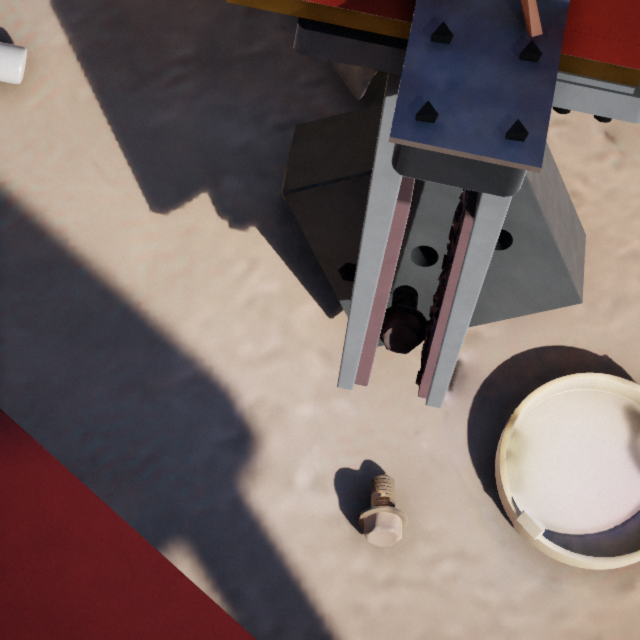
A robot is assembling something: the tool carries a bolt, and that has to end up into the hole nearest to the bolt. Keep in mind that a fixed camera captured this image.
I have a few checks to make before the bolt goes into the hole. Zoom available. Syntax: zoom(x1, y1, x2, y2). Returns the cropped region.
zoom(310, 240, 480, 410)
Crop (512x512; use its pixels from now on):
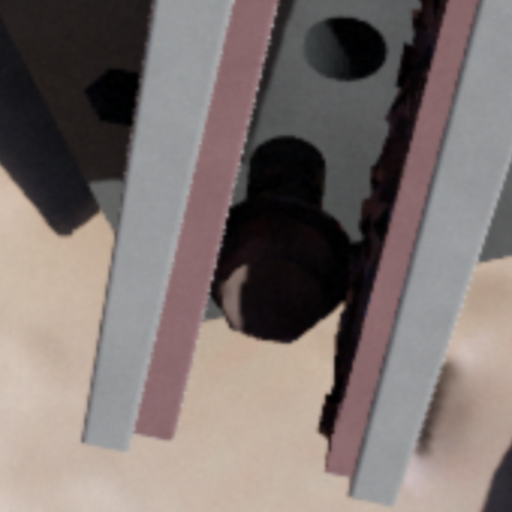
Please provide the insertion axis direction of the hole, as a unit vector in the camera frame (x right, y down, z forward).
[0.11, -0.68, 0.72]
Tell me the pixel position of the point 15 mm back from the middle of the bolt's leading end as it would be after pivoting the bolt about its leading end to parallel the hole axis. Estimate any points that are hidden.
[270, 301]
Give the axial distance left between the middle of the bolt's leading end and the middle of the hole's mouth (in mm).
10.2 mm
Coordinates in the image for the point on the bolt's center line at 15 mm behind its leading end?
[275, 275]
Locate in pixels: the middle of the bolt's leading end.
[288, 164]
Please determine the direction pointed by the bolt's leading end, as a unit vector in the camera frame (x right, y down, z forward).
[0.09, -0.55, 0.83]
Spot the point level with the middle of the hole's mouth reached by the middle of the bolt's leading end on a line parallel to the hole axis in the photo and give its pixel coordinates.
[299, 73]
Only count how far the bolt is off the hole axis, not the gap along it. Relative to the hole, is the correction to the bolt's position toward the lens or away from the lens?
Toward the lens
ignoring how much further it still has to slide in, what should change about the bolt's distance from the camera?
make it closer
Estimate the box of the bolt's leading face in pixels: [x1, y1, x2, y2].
[249, 131, 326, 196]
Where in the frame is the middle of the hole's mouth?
[344, 48]
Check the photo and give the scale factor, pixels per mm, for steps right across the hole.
13.2
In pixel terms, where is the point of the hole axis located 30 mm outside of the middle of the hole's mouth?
[310, 322]
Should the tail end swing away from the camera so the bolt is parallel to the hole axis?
Yes
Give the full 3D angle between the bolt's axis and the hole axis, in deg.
9.8°
